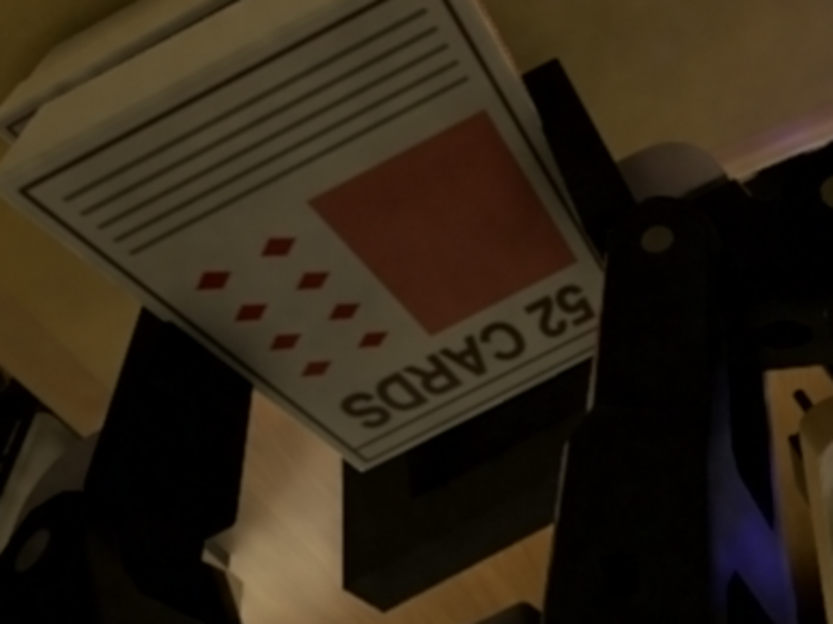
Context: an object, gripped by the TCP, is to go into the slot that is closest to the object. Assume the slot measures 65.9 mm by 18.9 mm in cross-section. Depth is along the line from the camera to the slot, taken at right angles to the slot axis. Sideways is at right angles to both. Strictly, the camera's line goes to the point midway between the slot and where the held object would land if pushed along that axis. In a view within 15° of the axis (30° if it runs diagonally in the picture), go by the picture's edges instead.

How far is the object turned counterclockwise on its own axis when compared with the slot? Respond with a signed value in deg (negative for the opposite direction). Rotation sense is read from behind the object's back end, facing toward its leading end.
-1

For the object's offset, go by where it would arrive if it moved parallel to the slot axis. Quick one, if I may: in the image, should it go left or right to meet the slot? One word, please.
left

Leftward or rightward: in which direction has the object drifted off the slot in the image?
Rightward

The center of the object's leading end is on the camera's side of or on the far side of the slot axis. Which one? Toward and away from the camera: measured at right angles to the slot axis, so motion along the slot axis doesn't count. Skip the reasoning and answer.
camera's side

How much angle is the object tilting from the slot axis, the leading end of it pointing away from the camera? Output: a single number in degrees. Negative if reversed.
1

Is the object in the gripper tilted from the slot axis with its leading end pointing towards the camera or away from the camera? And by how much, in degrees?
away, 1 degree
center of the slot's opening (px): [523, 399]
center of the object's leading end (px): [497, 359]
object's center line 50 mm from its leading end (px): [373, 213]
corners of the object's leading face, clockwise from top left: [359, 389], [620, 256], [654, 326], [361, 474]
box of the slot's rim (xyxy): [403, 306, 656, 501]
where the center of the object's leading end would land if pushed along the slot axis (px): [556, 428]
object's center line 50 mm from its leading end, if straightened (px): [370, 210]
